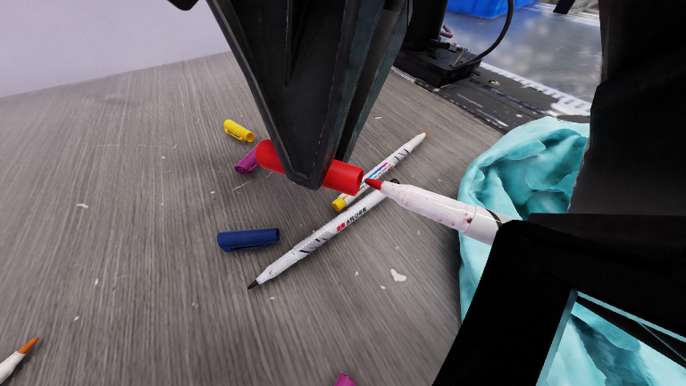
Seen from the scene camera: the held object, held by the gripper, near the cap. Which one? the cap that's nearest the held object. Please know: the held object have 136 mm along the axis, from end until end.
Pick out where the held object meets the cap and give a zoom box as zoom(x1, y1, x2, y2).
zoom(330, 130, 430, 230)
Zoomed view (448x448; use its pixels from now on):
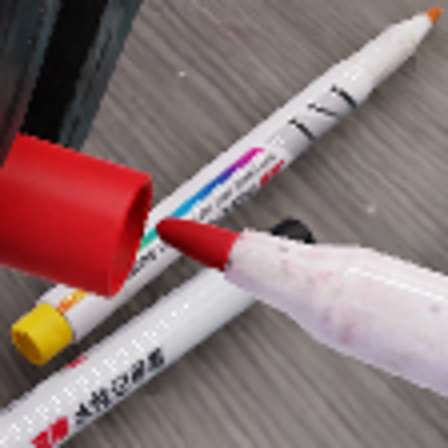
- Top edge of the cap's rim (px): (148, 184)
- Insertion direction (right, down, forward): [-0.92, -0.31, 0.24]
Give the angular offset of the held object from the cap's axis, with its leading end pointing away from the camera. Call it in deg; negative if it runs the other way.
+7.9
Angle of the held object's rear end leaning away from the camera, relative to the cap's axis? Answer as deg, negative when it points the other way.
-7.9
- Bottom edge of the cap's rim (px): (114, 291)
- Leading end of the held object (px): (157, 225)
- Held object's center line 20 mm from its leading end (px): (393, 315)
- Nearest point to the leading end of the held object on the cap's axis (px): (147, 243)
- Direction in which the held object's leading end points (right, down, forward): [-0.86, -0.36, 0.37]
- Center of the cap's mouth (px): (131, 238)
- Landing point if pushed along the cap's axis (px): (141, 220)
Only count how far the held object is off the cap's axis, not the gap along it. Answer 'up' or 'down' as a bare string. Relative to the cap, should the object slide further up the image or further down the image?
down
